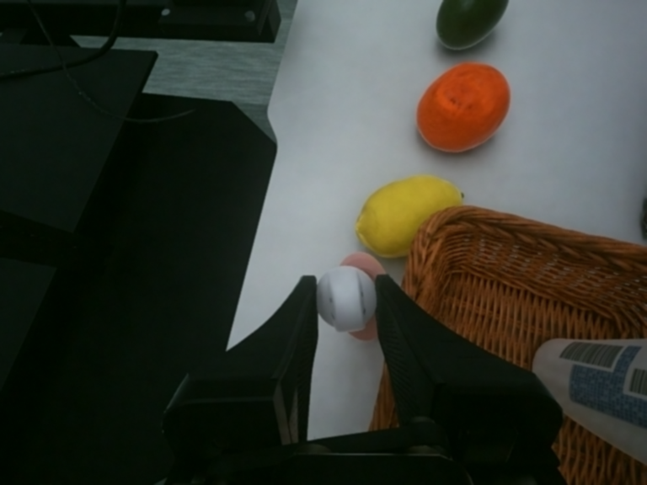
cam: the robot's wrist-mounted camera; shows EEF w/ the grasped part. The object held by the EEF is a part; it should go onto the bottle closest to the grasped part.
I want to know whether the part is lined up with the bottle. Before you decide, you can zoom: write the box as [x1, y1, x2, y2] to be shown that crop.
[270, 240, 400, 370]
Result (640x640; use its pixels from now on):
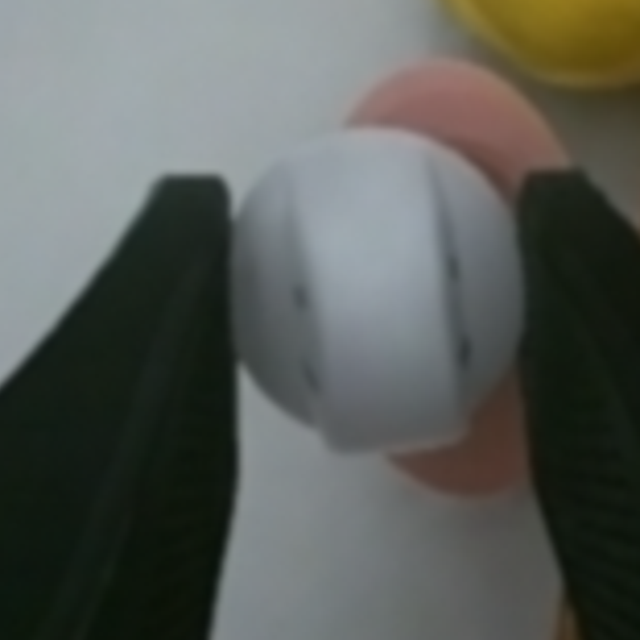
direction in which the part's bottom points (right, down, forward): [0.01, -0.09, 1.00]
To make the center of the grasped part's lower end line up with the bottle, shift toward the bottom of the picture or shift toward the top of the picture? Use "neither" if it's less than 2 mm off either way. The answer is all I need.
up
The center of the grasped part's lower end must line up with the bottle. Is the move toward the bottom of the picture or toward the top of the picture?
up
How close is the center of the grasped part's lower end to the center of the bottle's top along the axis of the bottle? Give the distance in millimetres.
Hard to tell when looking along the axis: probably 0 to 12 mm. A side view would help.
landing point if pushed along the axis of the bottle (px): (373, 282)
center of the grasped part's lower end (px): (370, 274)
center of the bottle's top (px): (456, 216)
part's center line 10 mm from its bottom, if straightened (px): (367, 263)
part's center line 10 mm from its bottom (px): (378, 307)
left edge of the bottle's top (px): (362, 217)
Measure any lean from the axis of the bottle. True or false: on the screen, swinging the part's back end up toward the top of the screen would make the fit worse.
False
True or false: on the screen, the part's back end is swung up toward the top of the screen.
False
